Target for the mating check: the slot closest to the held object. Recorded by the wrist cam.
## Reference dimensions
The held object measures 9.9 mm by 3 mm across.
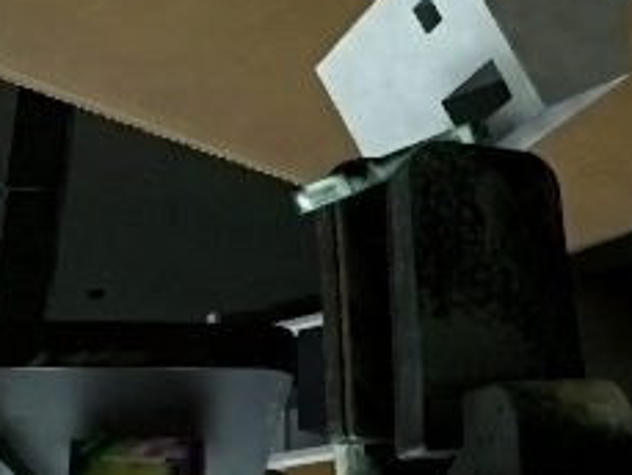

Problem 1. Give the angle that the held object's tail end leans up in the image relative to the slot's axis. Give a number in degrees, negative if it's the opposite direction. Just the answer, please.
+0.1
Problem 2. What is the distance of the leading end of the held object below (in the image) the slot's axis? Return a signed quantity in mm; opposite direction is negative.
+4
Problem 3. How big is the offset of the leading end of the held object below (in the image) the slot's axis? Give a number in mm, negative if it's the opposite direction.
+4
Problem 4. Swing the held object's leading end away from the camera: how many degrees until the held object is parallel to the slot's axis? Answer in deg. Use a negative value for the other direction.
+6.3
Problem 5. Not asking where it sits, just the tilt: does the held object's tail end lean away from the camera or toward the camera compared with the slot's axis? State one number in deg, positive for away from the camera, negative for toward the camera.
+6.3
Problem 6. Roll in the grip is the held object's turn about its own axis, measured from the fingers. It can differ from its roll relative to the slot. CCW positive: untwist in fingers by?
+10.7°
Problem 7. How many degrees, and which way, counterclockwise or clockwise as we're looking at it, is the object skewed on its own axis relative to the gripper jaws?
10.7 degrees clockwise
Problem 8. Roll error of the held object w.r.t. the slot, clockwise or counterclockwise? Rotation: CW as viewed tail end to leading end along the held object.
clockwise
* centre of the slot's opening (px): (475, 99)
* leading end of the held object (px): (467, 134)
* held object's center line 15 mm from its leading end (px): (378, 170)
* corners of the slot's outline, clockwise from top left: (440, 101), (491, 57), (514, 97), (461, 138)
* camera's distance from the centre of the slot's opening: 14.1 cm
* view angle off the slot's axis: 46.6°
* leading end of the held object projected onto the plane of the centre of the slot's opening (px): (487, 126)
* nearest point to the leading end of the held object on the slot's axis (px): (455, 107)
